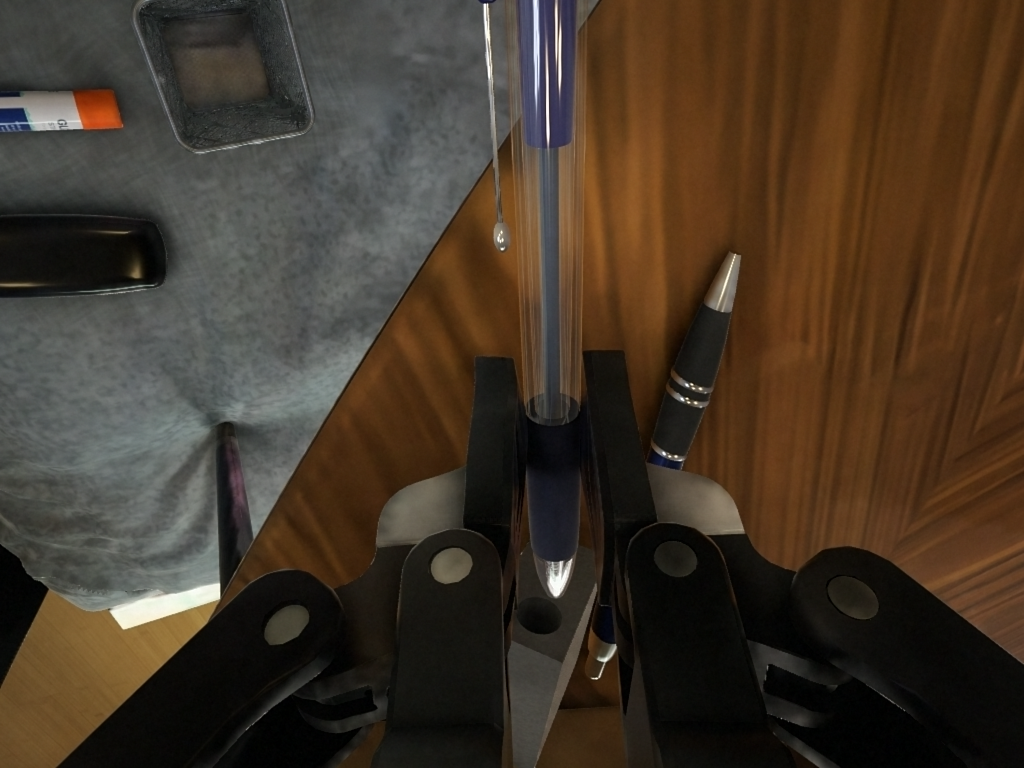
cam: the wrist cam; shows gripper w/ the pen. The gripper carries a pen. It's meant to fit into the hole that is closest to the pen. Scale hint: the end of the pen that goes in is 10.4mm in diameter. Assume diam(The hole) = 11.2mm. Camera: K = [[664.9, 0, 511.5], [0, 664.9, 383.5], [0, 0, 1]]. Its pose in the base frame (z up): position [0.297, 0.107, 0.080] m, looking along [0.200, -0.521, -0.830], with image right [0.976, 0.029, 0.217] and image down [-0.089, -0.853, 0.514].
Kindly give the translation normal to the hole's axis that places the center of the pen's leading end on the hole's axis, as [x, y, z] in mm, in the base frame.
[-1.1, 0.1, -3.0]
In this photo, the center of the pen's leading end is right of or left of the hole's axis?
Right
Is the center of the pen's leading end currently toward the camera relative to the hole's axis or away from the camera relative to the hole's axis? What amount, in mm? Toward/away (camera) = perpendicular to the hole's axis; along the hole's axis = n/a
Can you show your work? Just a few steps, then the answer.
Leading end at [555, 591], hole at [539, 615]
Gap along the axis ≈ 11.3 mm
Pushed straight in, it lands at [546, 625]
Its miss has a component of 7.3 px toward the camera
Scale that way ≈ 3.31 px/mm
Offset = 7.3 / 3.31 = 2.2 mm
Answer: Toward, 2.2 mm
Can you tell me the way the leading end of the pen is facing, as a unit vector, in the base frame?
[0.11, -0.99, -0.12]
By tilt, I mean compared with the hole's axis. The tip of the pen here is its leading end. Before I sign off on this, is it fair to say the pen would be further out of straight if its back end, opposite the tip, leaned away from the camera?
No
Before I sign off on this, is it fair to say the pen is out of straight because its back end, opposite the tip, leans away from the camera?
No
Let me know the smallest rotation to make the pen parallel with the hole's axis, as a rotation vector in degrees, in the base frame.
[-7, 1, -13]
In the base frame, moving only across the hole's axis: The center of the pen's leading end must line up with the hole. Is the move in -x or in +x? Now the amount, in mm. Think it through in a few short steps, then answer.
Move right ≈ -2.3 mm, along [0.90, -0.10, 0.43]
Move away from the camera ≈ 2.2 mm, along [0.43, -0.05, -0.90]
x: -2.3 × 0.9 + 2.2 × 0.43 = -1.1 mm
Answer: -x, 1.1 mm
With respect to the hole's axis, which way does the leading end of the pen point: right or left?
Right
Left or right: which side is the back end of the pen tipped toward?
Left
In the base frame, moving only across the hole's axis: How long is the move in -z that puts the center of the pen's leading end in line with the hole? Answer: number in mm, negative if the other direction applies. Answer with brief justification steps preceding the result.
Move right ≈ -2.3 mm, along [0.90, -0.10, 0.43]
Move away from the camera ≈ 2.2 mm, along [0.43, -0.05, -0.90]
z: -2.3 × 0.43 + 2.2 × -0.9 = -3.0 mm
Answer: 3.0
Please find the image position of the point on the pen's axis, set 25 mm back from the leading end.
[554, 520]
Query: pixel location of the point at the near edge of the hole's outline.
[534, 633]
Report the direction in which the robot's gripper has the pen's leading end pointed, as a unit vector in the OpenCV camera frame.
[0.05, 0.77, 0.63]
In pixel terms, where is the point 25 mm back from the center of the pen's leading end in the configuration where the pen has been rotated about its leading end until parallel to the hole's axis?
[575, 507]
